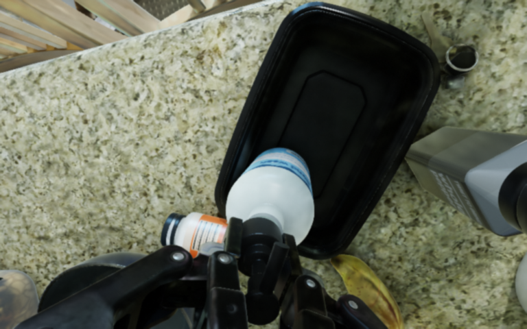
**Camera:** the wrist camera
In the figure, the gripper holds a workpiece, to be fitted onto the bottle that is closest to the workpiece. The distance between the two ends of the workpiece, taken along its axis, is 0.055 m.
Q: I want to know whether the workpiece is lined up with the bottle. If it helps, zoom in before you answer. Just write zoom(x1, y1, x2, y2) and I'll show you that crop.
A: zoom(170, 169, 330, 329)
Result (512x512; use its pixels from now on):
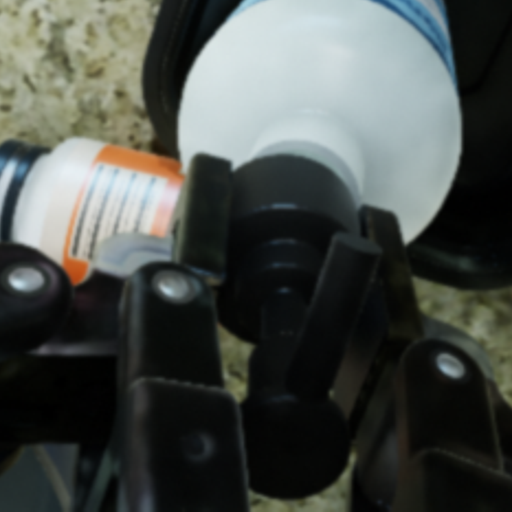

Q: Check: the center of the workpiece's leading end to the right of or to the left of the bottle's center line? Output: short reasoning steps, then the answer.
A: Leading end at (282, 220), bottle at (298, 198)
Gap along the axis ≈ 9.0 mm
Pushed straight on, it lands at (289, 199)
Its miss has a component of 8.3 px left
Scale that way ≈ 5.15 px/mm
Offset = 8.3 / 5.15 = 1.6 mm
So: left

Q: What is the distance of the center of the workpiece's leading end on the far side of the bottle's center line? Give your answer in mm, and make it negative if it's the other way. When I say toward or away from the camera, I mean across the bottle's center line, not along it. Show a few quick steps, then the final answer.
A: Leading end at (282, 220), bottle at (298, 198)
Gap along the axis ≈ 9.0 mm
Pushed straight on, it lands at (289, 199)
Its miss has a component of 3.9 px to the far side
Scale that way ≈ 4.77 px/mm
Offset = 3.9 / 4.77 = 0.8 mm
So: +0.8

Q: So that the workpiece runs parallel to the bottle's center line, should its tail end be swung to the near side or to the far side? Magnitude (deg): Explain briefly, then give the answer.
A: If it were straight, the workpiece would be seen about 27° from end-on
It's seen about 31° from end-on
Its tail end leans 31 - 27 = 4° to the far side, so its leading end points to the near side
So: 4° to the near side

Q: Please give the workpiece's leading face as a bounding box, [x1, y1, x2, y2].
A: [208, 152, 357, 284]

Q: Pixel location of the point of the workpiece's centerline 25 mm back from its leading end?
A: (284, 305)
